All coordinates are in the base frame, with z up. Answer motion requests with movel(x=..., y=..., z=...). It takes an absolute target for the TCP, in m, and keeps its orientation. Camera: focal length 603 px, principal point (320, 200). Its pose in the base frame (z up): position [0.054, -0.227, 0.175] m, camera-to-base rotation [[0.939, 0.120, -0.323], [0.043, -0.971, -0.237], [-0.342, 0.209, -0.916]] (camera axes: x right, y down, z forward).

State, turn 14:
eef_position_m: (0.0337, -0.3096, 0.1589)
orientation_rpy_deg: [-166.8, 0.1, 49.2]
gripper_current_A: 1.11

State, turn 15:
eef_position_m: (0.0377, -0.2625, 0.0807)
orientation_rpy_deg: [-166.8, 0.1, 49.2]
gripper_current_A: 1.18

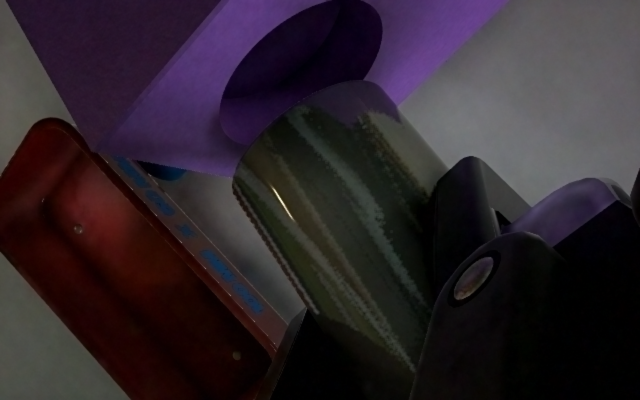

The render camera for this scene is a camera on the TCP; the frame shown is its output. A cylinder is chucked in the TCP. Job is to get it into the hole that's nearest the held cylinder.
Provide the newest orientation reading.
[-166.8, 0.1, 49.2]
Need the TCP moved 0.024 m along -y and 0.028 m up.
movel(x=0.0377, y=-0.2865, z=0.1087)
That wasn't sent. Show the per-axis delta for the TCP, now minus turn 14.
(0.0040, 0.0471, -0.0782)
